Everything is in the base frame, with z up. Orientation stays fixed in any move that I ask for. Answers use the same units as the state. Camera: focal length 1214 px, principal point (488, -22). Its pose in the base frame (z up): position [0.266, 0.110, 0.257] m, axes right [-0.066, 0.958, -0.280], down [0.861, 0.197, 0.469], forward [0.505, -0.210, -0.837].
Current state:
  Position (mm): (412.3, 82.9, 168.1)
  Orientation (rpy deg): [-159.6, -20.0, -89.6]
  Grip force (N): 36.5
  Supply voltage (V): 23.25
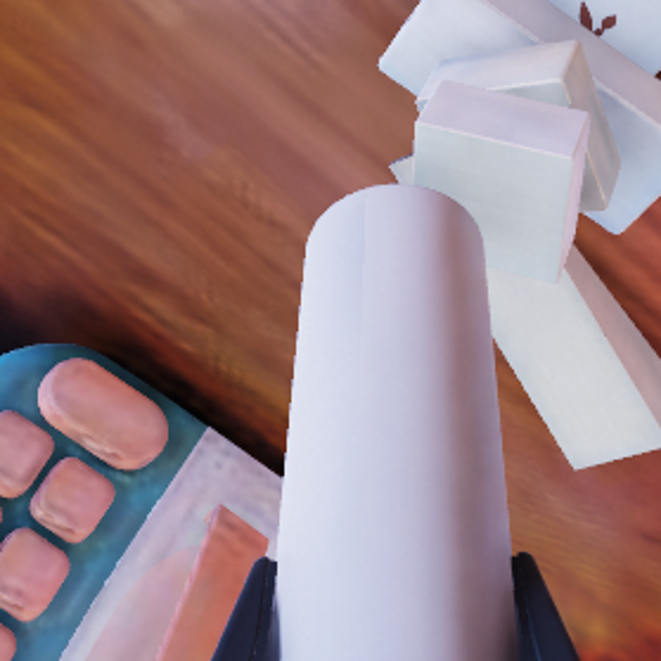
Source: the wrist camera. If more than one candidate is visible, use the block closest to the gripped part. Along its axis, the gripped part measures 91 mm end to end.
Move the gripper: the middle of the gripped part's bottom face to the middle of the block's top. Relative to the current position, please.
(0.0, 11.5, -16.7)
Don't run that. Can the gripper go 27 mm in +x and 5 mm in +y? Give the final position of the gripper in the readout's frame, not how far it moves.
(439.3, 87.9, 168.1)
